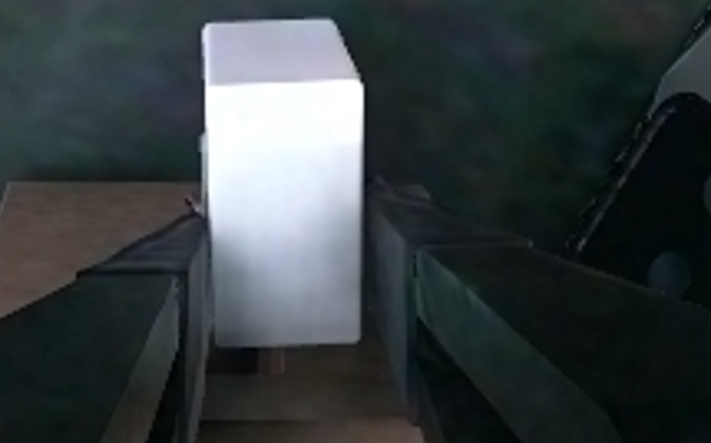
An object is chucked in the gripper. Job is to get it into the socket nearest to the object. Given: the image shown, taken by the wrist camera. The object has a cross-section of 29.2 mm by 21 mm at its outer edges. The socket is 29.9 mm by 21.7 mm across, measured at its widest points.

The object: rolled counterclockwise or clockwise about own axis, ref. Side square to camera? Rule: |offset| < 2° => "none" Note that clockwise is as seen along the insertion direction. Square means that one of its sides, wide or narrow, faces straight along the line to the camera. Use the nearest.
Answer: counterclockwise
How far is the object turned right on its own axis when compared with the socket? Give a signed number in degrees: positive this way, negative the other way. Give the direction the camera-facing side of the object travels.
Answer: -2
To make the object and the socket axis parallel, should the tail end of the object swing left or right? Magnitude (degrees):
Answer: right, 4°
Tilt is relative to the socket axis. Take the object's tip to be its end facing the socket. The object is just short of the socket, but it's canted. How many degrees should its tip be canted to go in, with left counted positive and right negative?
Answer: +4°
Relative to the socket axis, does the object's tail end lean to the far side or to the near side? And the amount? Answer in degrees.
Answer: near side, 3°
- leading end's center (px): x=279, y=291
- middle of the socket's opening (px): x=204, y=318
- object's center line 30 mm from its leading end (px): x=276, y=95
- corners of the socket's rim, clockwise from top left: x=131, y=270, x=267, y=270, x=292, y=374, x=128, y=375
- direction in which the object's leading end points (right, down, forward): [0.03, 0.96, 0.28]
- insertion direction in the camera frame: [-0.04, 0.97, 0.24]
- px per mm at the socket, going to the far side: 3.5
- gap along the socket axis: 5.2 mm
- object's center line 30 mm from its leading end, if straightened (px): x=290, y=91
